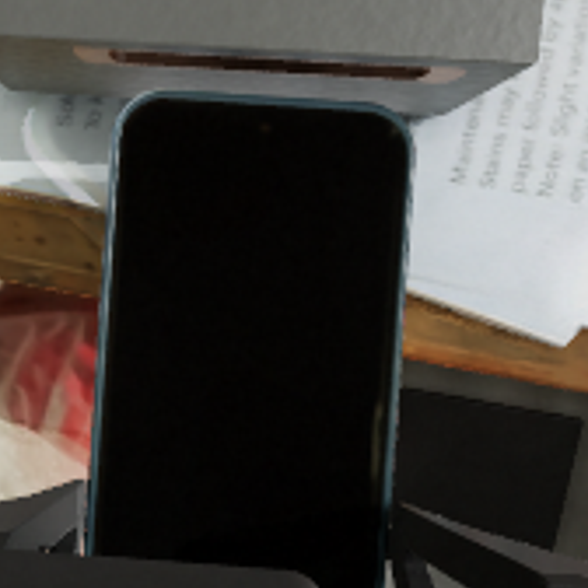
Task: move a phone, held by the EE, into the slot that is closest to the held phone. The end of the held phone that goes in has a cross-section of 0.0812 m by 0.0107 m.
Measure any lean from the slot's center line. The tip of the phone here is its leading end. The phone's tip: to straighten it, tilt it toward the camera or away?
Toward, by 5°.

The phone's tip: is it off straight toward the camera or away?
Away, by 5°.

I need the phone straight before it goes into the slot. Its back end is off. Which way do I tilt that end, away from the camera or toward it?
Away from the camera.
